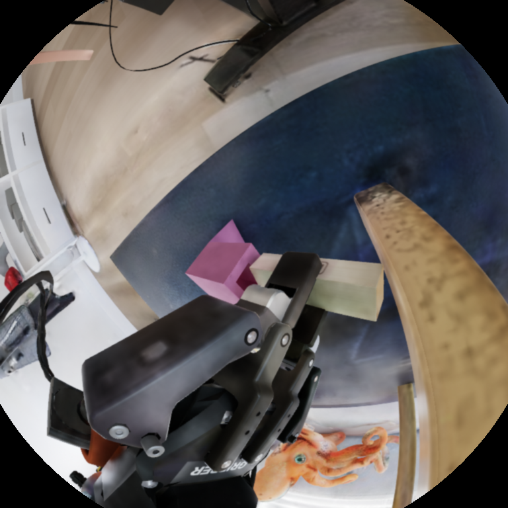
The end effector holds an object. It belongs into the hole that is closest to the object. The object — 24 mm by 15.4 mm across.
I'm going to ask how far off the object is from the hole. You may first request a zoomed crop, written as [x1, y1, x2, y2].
[210, 170, 450, 410]
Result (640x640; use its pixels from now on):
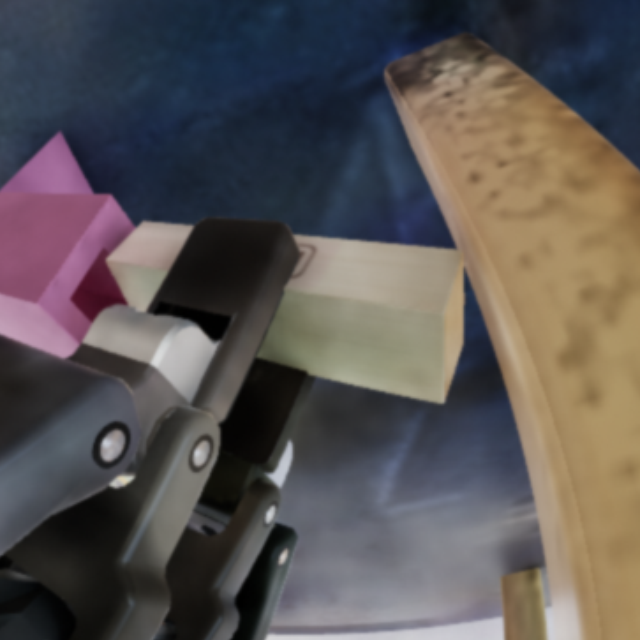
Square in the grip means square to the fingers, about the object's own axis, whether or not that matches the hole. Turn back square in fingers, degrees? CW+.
-12°
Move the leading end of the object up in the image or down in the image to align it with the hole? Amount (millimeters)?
down, 7.5 mm
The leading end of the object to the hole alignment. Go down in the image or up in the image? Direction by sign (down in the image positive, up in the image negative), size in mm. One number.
7.5
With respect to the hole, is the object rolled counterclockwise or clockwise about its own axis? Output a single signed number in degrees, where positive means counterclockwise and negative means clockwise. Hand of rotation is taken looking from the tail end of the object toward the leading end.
-12
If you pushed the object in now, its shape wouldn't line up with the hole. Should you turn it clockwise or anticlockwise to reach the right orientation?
Turn it anticlockwise.
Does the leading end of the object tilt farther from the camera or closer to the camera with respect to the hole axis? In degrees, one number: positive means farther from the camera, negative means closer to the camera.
1
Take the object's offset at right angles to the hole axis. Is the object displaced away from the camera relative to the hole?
Yes
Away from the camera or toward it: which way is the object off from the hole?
away
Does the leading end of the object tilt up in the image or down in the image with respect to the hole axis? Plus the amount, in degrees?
up, 1 degree
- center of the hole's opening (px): (112, 302)
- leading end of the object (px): (142, 277)
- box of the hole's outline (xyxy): [69, 246, 150, 353]
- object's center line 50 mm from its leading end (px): (329, 310)
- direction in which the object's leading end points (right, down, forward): [-0.69, -0.07, 0.72]
